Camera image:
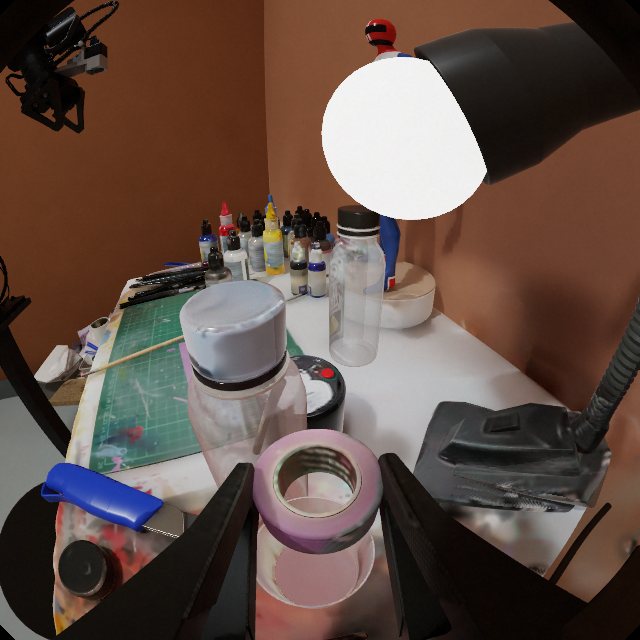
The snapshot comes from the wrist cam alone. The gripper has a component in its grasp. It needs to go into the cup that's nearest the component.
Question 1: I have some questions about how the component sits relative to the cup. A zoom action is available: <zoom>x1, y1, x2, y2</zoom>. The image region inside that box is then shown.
<zoom>220, 360, 500, 640</zoom>
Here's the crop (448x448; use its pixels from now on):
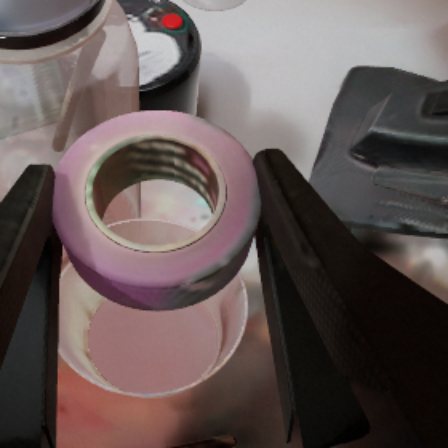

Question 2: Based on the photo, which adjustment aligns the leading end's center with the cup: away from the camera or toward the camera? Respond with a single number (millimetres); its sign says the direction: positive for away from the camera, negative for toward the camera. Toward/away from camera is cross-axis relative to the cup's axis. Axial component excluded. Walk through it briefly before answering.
Leading end at (157, 225), cup at (145, 302)
Gap along the axis ≈ 32.4 mm
Pushed straight in, it lands at (160, 270)
Its miss has a component of 31.2 px away from the camera
Scale that way ≈ 3.22 px/mm
Offset = 31.2 / 3.22 = 9.7 mm
So: -9.7

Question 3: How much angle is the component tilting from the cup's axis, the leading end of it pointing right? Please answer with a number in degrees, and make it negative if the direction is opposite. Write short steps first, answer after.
Leading end at (157, 225)
10 mm back along its center line: (156, 205)
If it were straight, that would be at (156, 206)
The difference has a component of 0.2 px left
At about 4.8 px/mm, that's 0.2 / 4.8 = 0.0 mm
Its rear end leans asin(0.0 / 10) = 0° that way
So: 0

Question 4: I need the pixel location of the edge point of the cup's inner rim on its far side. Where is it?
(138, 220)

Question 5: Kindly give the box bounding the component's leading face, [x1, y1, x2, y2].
[63, 151, 252, 311]

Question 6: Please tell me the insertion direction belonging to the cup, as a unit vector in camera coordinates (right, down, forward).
[0.02, 0.85, 0.52]

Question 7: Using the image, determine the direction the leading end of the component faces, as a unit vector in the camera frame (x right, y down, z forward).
[0.02, 0.86, 0.50]
